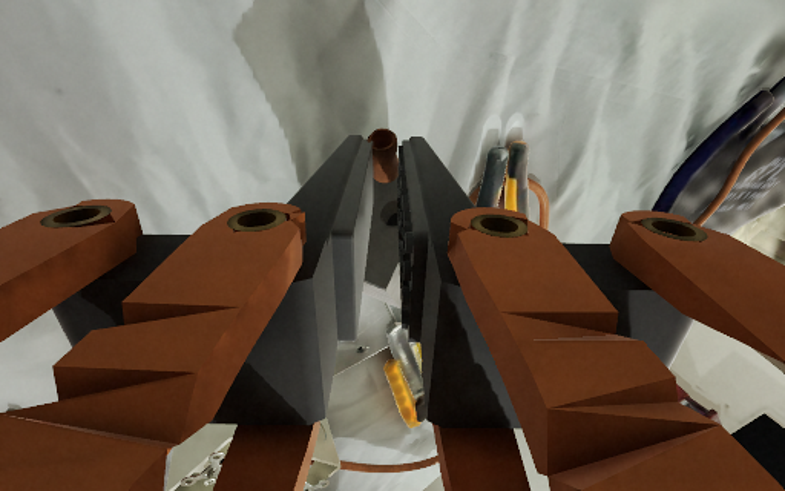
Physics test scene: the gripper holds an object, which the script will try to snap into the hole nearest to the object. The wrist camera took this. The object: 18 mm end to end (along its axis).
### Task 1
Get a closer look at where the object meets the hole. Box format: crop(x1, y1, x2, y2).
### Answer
crop(320, 100, 480, 260)
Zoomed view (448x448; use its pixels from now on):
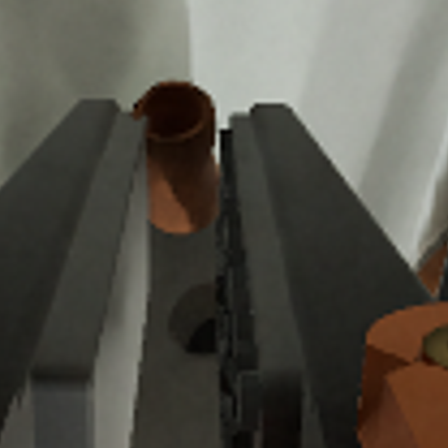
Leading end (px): (186, 207)
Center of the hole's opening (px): (210, 318)
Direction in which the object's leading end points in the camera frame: [0.06, 0.36, 0.93]
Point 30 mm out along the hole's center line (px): (161, 196)
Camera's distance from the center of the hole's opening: 13.6 cm
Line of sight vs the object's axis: 33°
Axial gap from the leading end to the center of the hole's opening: 22 mm
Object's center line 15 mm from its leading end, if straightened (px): (157, 128)
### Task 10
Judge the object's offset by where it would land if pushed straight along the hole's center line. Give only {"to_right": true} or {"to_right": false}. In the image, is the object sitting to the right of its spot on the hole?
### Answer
{"to_right": true}
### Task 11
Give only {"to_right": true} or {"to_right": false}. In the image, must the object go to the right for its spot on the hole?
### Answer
{"to_right": false}
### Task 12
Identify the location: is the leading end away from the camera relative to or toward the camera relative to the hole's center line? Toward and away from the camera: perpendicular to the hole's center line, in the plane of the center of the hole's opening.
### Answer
Away
